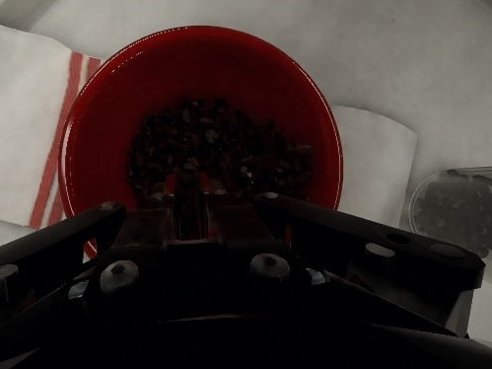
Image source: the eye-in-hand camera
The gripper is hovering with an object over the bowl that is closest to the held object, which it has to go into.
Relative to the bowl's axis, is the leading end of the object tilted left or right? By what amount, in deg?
Hard to tell from this view: somewhere between 7° left and 26° right. A closer look or another angle would help.

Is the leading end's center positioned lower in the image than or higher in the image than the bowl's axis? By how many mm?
lower, 6.7 mm

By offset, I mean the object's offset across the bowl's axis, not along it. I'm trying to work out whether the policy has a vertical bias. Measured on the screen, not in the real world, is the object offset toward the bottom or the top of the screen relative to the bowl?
Bottom

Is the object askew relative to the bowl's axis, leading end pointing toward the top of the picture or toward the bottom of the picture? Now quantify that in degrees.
Can't tell exactly from this view: somewhere between 15° up and 17° down. I'd look again from closer, or from another side.
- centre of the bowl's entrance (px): (199, 169)
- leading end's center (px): (186, 181)
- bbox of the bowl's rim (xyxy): [69, 38, 334, 304]
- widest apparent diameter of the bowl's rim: 267 px
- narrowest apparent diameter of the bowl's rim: 263 px
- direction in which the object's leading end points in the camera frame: [-0.01, 0.20, 0.98]
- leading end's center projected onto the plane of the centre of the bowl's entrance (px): (187, 180)
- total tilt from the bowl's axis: 10°
